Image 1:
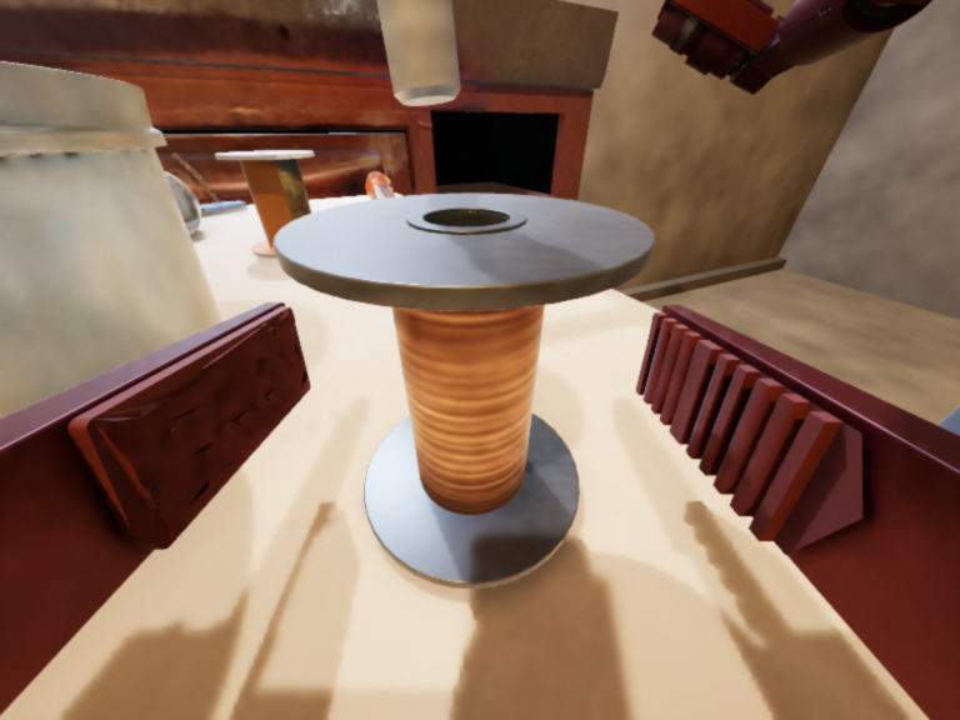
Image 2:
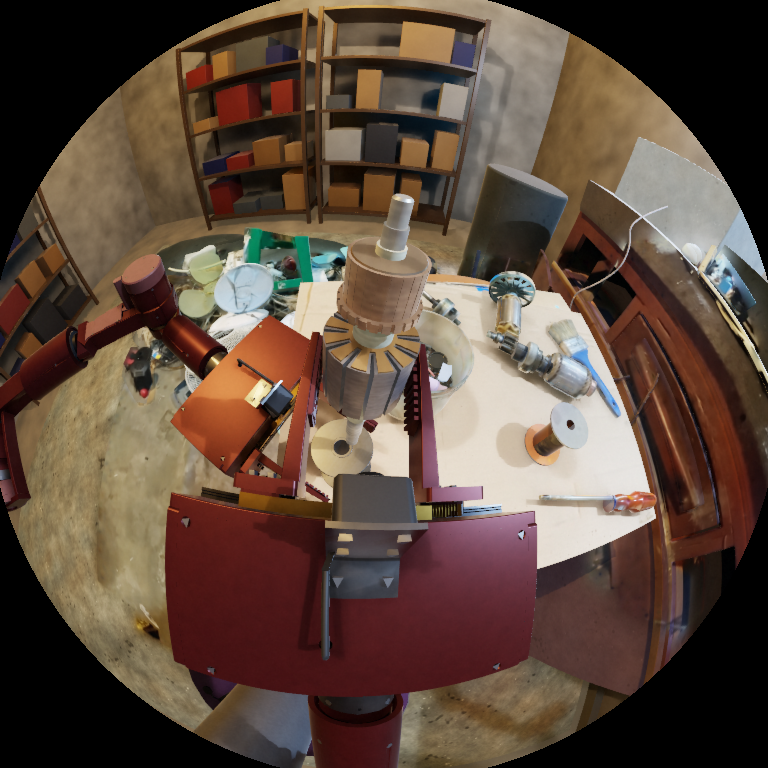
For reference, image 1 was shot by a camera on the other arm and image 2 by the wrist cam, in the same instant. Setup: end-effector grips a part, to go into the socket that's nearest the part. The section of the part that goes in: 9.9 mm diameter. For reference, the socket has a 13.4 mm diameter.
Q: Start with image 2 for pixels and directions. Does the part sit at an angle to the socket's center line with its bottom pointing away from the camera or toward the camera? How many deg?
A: 2° toward
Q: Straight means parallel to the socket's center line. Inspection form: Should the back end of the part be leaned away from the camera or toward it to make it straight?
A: The back end should be leaned 2° toward the camera.
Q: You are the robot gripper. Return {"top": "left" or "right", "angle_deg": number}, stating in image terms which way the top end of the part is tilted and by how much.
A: {"top": "right", "angle_deg": 6}
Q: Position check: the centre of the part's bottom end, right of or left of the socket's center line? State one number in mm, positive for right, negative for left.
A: 9.2
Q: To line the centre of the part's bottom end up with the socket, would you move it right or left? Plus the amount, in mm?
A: 9.2 mm left
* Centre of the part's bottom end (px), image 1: (428, 101)
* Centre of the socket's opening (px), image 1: (467, 216)
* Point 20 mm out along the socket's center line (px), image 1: (463, 44)
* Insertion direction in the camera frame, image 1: [0.00, 0.82, 0.57]
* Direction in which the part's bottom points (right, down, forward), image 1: [0.10, 0.85, 0.52]
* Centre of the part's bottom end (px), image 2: (351, 440)
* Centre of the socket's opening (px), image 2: (341, 447)
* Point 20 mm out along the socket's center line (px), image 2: (340, 439)
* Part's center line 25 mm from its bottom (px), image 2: (354, 427)
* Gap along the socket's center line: 14.9 mm
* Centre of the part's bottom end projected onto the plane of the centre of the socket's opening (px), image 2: (352, 446)
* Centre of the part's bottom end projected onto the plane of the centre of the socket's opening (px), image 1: (436, 207)
